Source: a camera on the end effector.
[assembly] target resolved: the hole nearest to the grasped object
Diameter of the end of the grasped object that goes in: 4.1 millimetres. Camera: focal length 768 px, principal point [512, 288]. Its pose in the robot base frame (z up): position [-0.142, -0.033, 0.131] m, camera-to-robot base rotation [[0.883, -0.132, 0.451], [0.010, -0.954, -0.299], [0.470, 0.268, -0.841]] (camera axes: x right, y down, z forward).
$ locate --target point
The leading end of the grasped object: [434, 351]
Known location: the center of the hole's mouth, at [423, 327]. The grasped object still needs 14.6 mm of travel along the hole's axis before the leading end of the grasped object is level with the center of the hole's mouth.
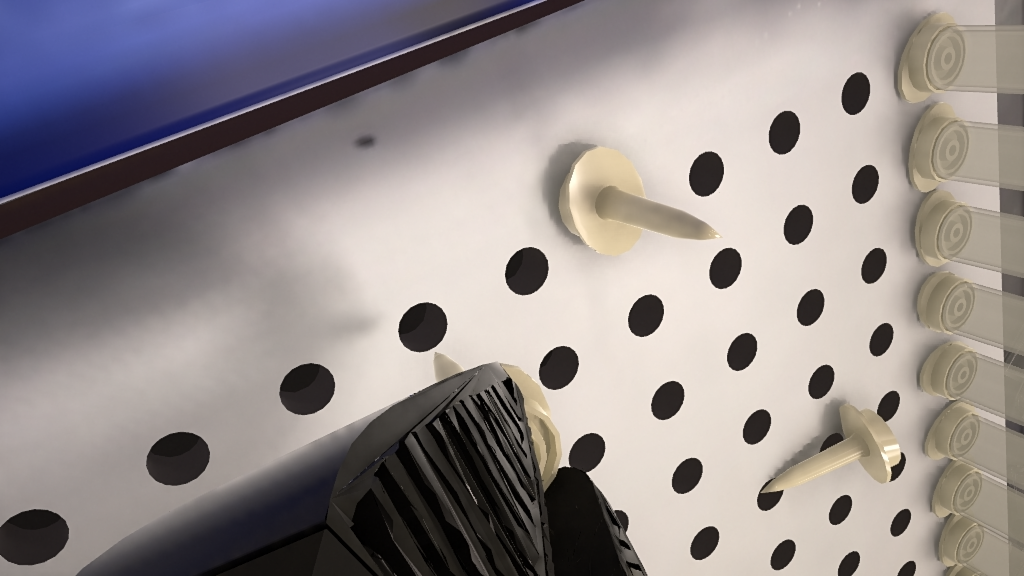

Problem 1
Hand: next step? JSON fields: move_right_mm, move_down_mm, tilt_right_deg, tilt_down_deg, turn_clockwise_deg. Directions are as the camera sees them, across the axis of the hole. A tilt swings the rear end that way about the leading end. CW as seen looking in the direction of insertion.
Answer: {"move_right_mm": 3.6, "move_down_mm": 0.9, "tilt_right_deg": 9, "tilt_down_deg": -1, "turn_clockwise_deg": 0}
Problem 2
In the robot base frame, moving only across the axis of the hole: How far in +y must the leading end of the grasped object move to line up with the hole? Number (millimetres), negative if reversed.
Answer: -0.9
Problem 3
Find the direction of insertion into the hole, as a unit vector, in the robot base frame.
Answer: [0.00, 0.00, -1.00]
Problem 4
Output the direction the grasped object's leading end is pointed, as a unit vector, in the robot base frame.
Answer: [0.16, 0.02, -0.99]
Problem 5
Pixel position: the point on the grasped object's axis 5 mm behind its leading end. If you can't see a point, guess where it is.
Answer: [441, 363]
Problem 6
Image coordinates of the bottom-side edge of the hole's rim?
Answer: [424, 352]
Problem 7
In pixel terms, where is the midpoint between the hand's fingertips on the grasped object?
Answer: [515, 433]
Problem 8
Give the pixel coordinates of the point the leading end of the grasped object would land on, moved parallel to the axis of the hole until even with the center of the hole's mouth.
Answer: [405, 326]
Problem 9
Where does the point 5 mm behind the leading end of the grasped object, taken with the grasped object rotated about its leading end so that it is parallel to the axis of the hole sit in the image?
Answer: [446, 361]
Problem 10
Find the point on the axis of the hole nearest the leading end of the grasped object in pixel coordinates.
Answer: [453, 352]
